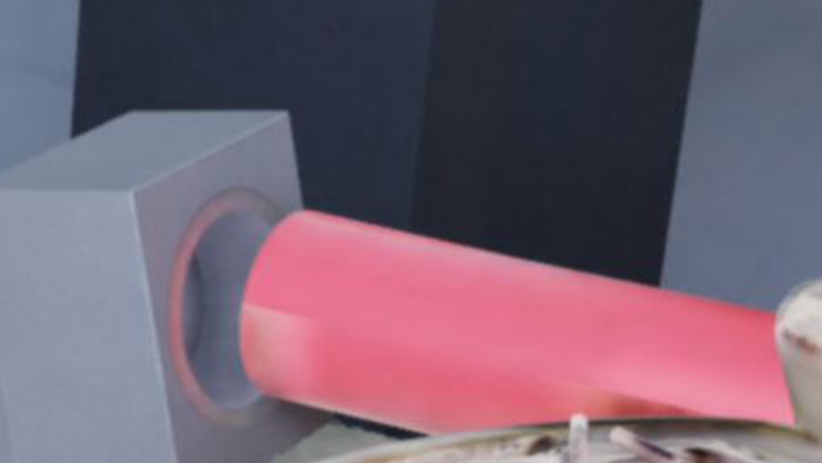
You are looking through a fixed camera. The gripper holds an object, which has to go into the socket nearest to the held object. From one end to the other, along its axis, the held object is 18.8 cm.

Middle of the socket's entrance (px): [238, 309]
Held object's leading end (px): [285, 302]
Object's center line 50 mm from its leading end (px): [516, 354]
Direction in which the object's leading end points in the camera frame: [-0.87, -0.18, 0.46]
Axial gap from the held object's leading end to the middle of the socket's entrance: 9 mm
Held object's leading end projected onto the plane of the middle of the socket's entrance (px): [248, 301]
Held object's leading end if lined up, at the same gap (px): [275, 310]

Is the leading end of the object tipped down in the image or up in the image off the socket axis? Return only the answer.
Up

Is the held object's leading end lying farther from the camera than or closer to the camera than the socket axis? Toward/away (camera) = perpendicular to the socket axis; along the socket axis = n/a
Farther

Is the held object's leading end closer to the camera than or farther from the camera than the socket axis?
Farther

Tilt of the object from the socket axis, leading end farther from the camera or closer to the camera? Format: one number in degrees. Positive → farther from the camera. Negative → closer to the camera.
-5

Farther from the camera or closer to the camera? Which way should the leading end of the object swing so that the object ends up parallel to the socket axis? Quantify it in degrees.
Farther, 5°
